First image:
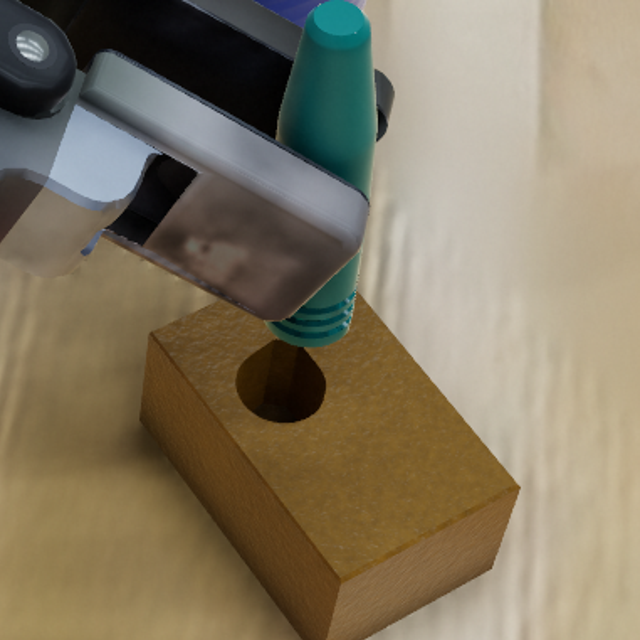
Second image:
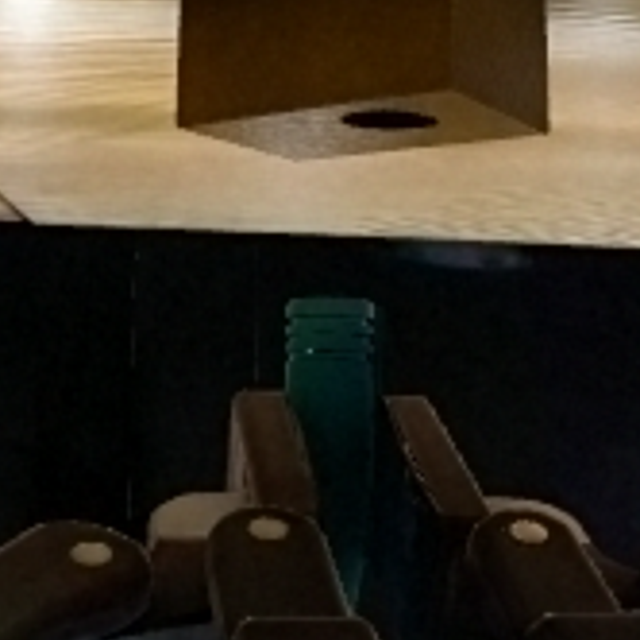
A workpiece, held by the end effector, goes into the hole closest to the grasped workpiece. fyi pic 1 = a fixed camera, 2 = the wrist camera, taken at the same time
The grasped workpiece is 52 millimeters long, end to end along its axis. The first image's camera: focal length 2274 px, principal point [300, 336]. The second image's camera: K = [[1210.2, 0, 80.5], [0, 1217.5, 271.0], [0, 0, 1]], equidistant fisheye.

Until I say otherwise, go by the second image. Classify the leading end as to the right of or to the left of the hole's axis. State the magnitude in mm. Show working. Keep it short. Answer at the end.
Leading end at [335, 302], hole at [390, 120]
Gap along the axis ≈ 25.8 mm
Pushed straight in, it lands at [339, 120]
Its miss has a component of 51.5 px left
Scale that way ≈ 6.98 px/mm
Offset = 51.5 / 6.98 = 7.4 mm
So: left, 7.4 mm
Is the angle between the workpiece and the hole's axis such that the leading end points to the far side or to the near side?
far side
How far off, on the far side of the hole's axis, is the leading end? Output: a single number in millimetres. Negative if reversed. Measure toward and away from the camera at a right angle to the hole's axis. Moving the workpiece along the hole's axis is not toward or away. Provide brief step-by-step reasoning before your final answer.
The second image: leading end at [335, 302], hole at [390, 120]
The first image: leading end at [308, 308], hole at [281, 380]
Let g be the gap along the axis, d the offset away from the second image's camera, and s the offset to the right in the second image
s ≈ -7.4 mm
In the second image it looks 25.2 mm out along the axis: 0.97 g + 0.22 d = 25.2
In the first image it looks 1.7 mm across the axis (right is positive): 0.98 d - 0.17 s = 1.7
Solving: g = 25.9 mm, d = 0.5 mm
So: 0.5
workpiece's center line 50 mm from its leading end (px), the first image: [338, 27]
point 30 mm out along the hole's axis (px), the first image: [308, 243]
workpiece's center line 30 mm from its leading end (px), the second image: [327, 519]
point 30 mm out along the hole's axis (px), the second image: [386, 333]
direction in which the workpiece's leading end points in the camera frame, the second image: [0.05, -0.99, 0.15]
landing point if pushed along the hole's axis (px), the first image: [285, 424]
